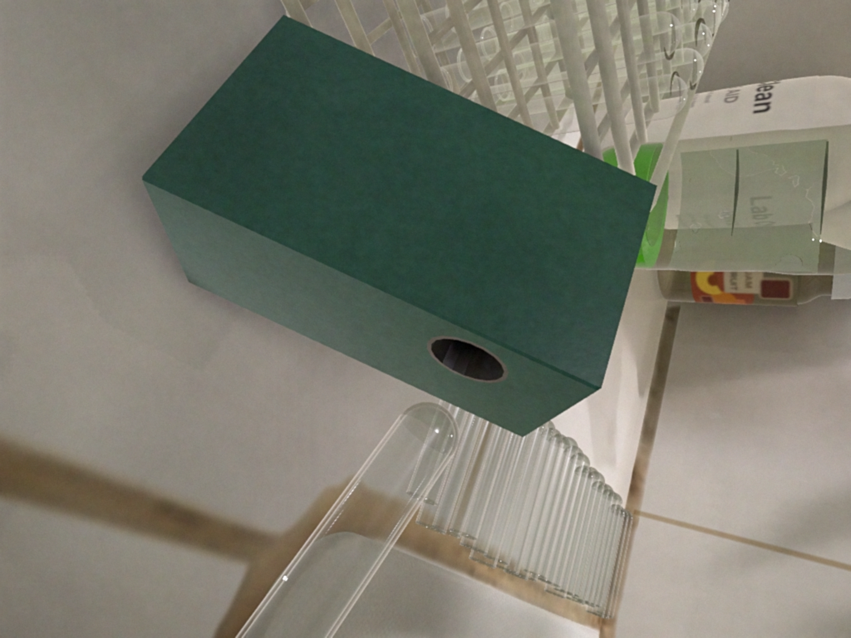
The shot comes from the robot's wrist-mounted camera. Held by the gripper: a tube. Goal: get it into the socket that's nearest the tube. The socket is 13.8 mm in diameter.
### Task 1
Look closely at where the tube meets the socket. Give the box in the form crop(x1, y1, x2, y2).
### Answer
crop(190, 178, 650, 638)
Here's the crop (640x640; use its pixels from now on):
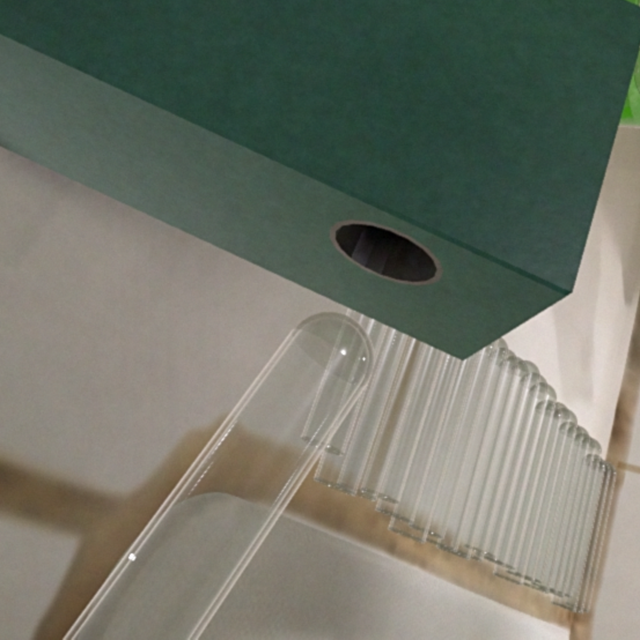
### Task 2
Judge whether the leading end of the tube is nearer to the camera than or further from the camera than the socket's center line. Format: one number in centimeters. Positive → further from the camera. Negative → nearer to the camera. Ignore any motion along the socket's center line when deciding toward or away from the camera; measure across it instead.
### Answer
0.35
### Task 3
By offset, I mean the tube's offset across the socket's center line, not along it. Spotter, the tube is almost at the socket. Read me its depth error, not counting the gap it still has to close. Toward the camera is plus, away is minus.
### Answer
-3.5 mm
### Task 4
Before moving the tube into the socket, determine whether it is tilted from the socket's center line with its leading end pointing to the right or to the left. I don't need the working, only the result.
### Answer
Right
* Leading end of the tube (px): (354, 321)
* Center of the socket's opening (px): (385, 254)
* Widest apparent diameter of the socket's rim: 109 px
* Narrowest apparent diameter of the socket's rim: 44 px
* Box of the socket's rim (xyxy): [335, 223, 436, 281]
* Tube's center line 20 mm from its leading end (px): (259, 457)
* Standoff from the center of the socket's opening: 0.88 cm
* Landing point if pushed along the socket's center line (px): (378, 263)
